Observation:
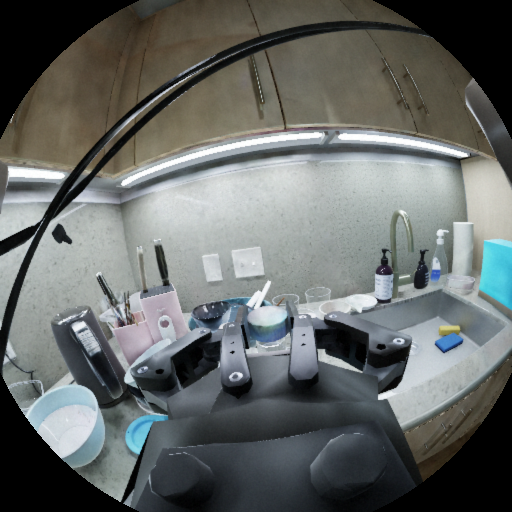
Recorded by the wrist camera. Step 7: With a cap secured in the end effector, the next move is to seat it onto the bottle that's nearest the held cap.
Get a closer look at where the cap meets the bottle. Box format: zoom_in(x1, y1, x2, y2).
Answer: zoom_in(230, 290, 340, 400)
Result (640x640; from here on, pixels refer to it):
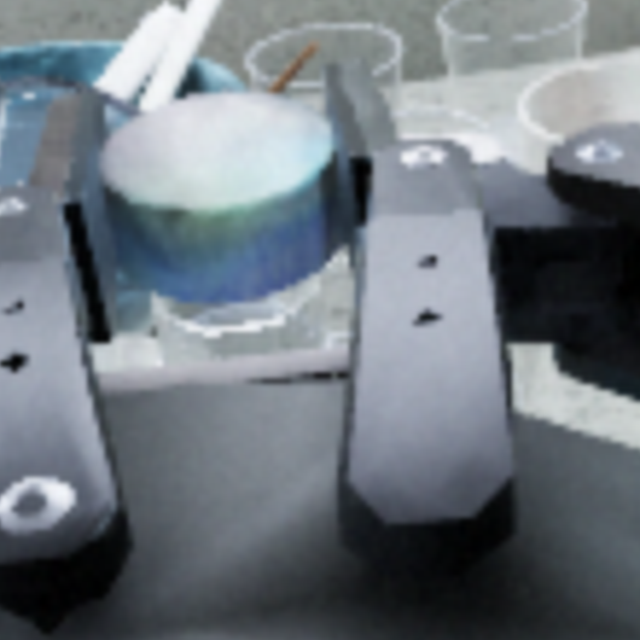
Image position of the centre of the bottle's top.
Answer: (234, 283)
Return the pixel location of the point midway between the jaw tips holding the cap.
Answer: (217, 138)
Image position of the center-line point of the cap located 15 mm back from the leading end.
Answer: (218, 145)
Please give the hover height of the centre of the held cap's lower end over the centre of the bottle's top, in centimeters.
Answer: 1.9 cm
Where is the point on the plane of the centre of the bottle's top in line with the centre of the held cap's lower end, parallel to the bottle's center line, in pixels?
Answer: (243, 338)
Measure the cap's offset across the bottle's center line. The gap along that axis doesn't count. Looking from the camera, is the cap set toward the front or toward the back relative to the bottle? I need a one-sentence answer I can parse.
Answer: It is set toward the front.
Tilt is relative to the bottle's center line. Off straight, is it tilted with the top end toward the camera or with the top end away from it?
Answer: Top toward
